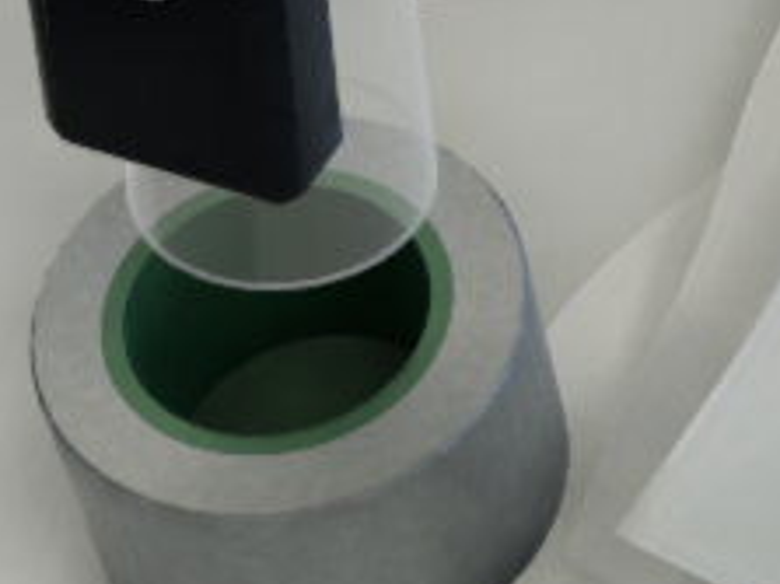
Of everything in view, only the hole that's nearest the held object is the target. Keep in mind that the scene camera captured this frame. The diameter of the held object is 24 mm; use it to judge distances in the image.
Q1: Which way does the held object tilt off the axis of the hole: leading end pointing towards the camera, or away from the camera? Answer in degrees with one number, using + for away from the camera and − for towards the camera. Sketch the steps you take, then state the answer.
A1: Leading end at [281, 181]
10 mm back along its center line: [273, 85]
If it were straight, that would be at [257, 100]
The difference has a component of 11.3 px away from the camera
At about 9.99 px/mm, that's 11.3 / 9.99 = 1.1 mm
Its rear end leans asin(1.1 / 10) = 6° that way, so its leading end points towards the camera
Answer: -6
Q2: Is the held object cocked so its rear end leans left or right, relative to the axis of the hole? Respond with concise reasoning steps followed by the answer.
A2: Leading end at [281, 181]
10 mm back along its center line: [273, 85]
If it were straight, that would be at [257, 100]
The difference has a component of 19.4 px right
At about 13.26 px/mm, that's 19.4 / 13.26 = 1.5 mm
Its rear end leans asin(1.5 / 10) = 9° that way, so its leading end points left
Answer: right
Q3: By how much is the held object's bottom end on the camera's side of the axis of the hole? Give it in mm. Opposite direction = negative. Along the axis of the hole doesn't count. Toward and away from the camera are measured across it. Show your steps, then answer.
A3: Leading end at [281, 181], hole at [275, 308]
Gap along the axis ≈ 21.6 mm
Pushed straight in, it lands at [331, 347]
Its miss has a component of 52.8 px towards the camera
Scale that way ≈ 9.73 px/mm
Offset = 52.8 / 9.73 = 5.4 mm
Answer: 5.4
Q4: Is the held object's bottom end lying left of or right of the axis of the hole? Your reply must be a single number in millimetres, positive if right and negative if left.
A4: 3.4
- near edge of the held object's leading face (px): [316, 285]
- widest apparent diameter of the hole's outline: 313 px
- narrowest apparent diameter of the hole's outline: 243 px
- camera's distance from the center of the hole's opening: 42.6 cm
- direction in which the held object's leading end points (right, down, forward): [0.12, 0.70, 0.70]
